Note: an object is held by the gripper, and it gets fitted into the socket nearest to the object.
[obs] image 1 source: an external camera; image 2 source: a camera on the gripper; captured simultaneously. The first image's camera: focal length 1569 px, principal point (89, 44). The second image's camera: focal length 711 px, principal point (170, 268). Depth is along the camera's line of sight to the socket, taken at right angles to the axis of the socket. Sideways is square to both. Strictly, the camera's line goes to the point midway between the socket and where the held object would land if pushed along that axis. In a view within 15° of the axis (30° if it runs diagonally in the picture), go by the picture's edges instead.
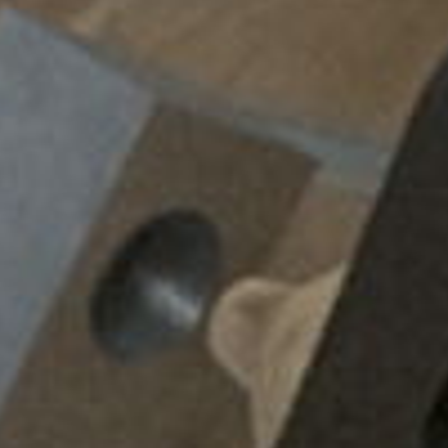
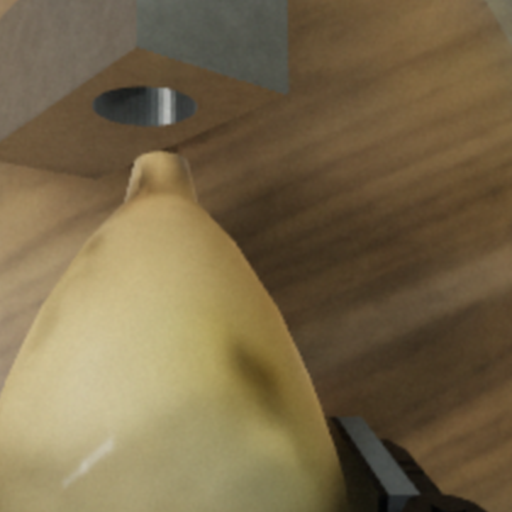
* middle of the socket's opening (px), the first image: (157, 286)
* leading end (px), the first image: (238, 319)
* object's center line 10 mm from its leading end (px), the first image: (290, 346)
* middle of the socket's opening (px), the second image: (144, 107)
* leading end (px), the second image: (161, 160)
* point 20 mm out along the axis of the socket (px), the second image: (143, 195)
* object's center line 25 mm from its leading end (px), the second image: (160, 268)
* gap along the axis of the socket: 12.2 mm
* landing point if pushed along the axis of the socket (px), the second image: (162, 107)
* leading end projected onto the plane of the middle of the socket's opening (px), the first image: (179, 275)
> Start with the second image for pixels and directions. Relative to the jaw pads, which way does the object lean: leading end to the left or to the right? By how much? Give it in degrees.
0°
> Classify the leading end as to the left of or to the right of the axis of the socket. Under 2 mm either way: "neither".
right
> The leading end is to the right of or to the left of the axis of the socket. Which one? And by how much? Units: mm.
3.9 mm right
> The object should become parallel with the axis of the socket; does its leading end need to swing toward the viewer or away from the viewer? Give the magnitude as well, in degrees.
9° toward
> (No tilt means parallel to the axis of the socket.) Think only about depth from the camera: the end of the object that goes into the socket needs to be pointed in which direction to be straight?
Toward the camera
